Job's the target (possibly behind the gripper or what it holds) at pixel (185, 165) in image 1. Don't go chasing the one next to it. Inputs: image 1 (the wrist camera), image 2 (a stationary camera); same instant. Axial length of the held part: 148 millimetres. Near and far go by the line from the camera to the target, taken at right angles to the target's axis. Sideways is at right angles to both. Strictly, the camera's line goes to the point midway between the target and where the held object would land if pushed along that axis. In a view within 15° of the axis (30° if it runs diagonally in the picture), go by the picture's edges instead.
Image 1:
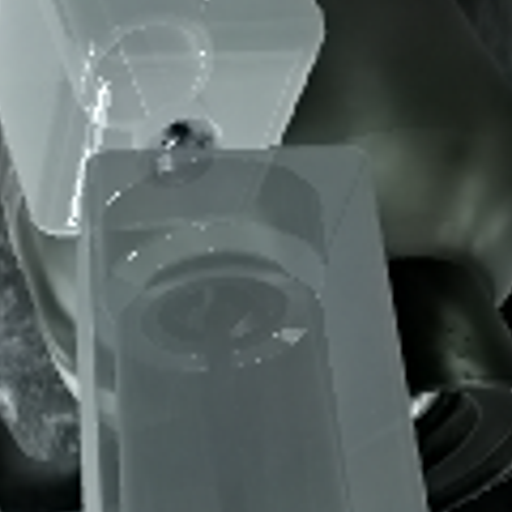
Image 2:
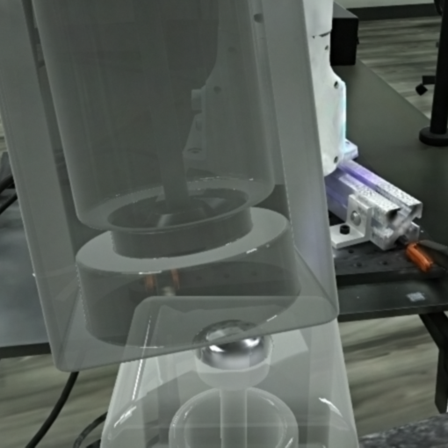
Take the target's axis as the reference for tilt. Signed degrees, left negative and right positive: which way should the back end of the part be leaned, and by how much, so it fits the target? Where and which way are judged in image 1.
+14°
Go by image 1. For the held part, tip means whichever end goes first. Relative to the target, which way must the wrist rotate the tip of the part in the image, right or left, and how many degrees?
Left, 14 degrees
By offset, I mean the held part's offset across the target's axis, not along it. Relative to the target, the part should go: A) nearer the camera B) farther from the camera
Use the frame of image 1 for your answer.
A
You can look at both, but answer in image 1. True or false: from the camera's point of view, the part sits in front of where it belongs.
False
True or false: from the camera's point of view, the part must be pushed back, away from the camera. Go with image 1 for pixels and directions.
False
